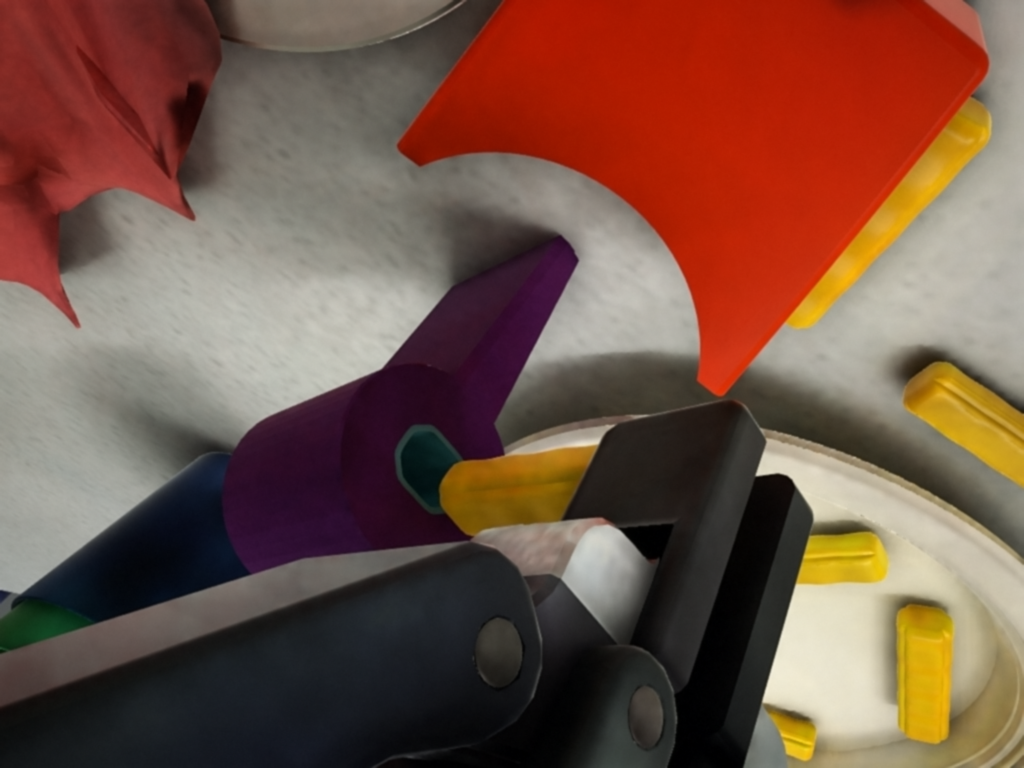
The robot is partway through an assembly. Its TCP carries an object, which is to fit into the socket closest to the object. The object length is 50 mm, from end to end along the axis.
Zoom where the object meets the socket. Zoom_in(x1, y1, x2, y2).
zoom_in(340, 340, 640, 640)
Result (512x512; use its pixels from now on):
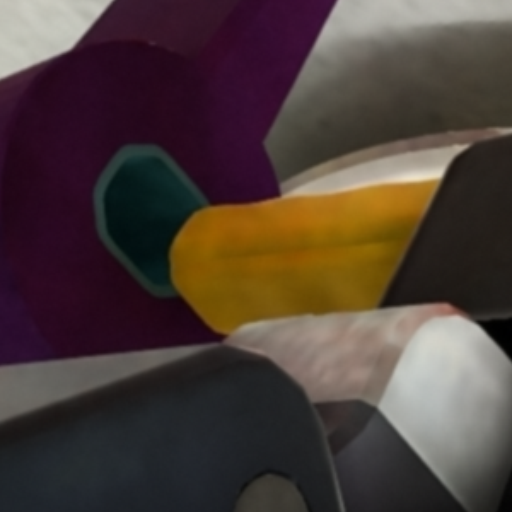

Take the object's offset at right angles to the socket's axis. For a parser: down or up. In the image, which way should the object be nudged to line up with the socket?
up

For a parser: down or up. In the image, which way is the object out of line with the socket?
down

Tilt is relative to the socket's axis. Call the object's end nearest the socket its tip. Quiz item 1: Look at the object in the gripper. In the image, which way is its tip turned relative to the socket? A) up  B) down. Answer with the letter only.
A

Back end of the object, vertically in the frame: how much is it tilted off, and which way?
5°, down

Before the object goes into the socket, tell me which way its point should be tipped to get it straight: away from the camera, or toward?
Toward

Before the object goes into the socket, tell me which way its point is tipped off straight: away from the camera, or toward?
Away

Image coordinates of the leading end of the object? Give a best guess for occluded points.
[207, 272]

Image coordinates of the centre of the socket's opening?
[156, 220]

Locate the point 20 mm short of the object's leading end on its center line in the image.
[350, 258]

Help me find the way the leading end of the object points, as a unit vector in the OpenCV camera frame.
[-0.69, 0.16, 0.71]

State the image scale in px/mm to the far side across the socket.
7.2

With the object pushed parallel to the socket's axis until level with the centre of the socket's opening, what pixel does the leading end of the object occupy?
[168, 281]
